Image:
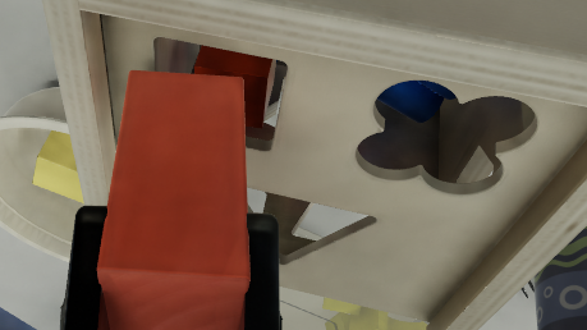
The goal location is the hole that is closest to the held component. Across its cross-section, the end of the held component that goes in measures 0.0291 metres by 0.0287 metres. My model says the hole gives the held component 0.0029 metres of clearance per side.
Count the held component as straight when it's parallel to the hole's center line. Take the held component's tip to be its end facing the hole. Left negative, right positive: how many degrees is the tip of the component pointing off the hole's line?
-11°
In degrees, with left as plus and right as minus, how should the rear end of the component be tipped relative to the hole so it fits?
+11°
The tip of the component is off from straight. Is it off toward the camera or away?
away
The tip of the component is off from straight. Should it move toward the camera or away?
toward
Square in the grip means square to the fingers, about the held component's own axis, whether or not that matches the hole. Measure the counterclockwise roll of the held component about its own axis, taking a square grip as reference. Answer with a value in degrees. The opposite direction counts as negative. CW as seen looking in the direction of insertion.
-1
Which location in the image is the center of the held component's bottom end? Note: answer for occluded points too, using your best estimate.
(185, 115)
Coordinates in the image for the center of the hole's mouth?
(216, 98)
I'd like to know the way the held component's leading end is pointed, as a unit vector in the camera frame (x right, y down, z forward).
[0.03, -0.76, 0.64]
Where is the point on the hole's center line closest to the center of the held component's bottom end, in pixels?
(209, 120)
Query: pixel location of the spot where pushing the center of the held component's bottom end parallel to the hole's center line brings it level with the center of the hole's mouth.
(192, 93)
